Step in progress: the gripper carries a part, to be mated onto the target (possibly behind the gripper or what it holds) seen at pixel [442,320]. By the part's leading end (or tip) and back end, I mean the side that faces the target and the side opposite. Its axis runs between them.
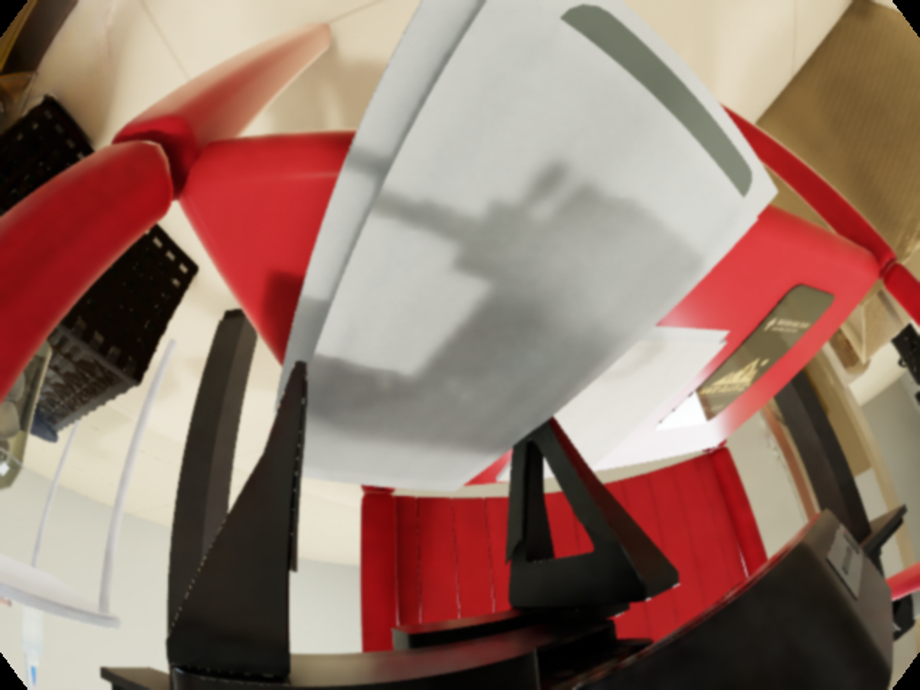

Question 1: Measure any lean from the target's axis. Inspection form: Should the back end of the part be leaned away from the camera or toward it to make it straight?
The back end should be leaned 3° away from the camera.

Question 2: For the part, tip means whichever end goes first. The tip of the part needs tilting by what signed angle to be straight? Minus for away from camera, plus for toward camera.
+3°

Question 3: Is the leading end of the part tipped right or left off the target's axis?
left

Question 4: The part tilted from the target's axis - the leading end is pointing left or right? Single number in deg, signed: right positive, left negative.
-2

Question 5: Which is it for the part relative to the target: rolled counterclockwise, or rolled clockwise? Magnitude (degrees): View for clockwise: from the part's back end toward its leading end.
clockwise, 1°

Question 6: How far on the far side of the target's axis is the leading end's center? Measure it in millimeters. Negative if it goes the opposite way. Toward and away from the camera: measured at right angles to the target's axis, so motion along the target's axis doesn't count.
1.2

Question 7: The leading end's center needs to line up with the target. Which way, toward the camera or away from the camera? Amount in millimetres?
toward, 1.2 mm
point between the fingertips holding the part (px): (430, 400)
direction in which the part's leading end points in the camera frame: [-0.15, -0.75, 0.65]
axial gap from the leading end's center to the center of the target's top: 17.7 mm
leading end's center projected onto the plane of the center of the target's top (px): (464, 319)
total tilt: 3°
